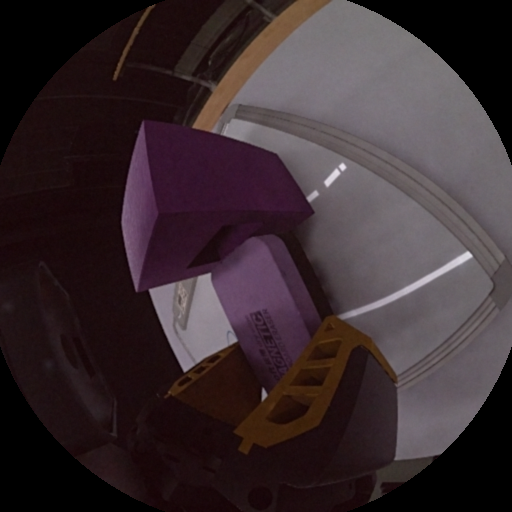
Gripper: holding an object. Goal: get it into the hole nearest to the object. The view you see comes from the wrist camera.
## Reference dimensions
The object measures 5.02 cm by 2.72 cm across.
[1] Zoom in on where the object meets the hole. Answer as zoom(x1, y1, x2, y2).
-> zoom(120, 150, 380, 410)
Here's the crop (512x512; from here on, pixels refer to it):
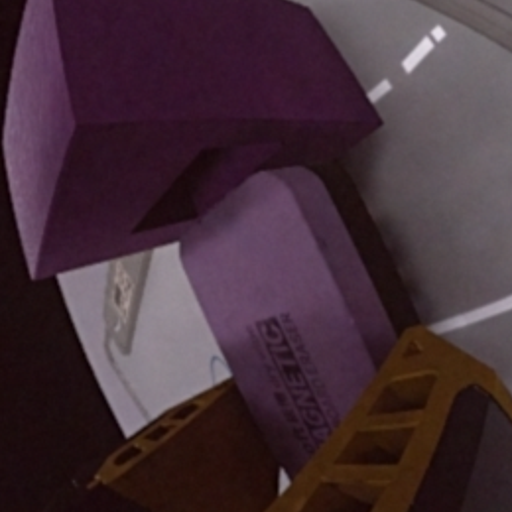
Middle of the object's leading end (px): (247, 195)
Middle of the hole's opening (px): (199, 192)
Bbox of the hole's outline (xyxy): [129, 142, 286, 234]
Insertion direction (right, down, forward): [-0.42, -0.89, 0.19]
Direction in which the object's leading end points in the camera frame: [-0.42, -0.89, 0.18]
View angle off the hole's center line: 73°
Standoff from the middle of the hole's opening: 7.4 mm
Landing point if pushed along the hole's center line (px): (237, 173)
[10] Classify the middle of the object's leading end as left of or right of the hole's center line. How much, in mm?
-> Right, 12.2 mm
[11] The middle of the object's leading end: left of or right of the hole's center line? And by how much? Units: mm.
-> Right, 12.2 mm
